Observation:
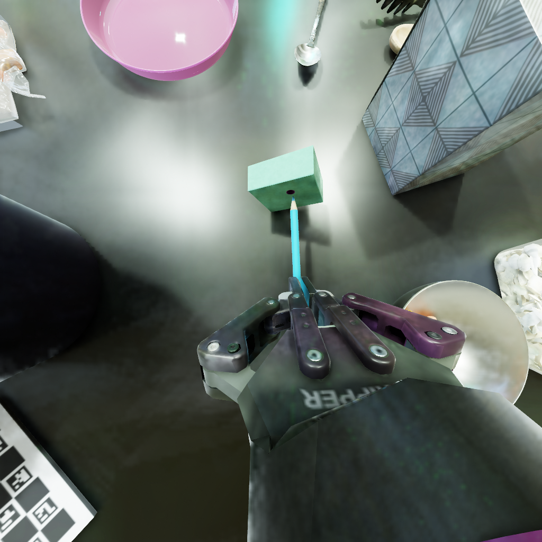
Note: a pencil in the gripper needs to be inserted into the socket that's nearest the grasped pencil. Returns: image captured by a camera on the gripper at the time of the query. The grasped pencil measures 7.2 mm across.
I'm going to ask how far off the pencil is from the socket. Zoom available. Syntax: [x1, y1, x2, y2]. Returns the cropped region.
[240, 160, 340, 260]
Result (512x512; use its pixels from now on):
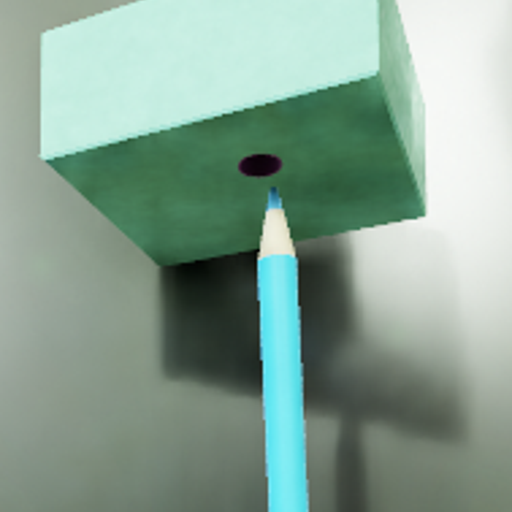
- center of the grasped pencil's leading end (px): (273, 185)
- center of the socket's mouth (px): (260, 165)
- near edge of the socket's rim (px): (259, 154)
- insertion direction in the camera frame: [0.00, -1.00, 0.09]
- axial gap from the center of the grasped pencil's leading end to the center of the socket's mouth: 4.1 mm
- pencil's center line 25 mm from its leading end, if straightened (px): (274, 313)
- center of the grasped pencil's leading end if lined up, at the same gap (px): (260, 186)
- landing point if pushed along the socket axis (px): (273, 164)
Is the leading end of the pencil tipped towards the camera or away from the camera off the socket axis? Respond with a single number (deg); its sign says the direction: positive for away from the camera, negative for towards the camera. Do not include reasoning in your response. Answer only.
-4
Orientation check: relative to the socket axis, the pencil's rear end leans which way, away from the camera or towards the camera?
away
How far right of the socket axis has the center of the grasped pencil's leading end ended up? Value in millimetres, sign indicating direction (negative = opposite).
2.5
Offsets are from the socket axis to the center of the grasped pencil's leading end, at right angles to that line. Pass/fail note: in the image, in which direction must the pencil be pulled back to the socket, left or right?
Left
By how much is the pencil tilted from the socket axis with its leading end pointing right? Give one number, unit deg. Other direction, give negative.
-2
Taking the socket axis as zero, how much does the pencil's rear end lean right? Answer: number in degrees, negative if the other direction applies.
2
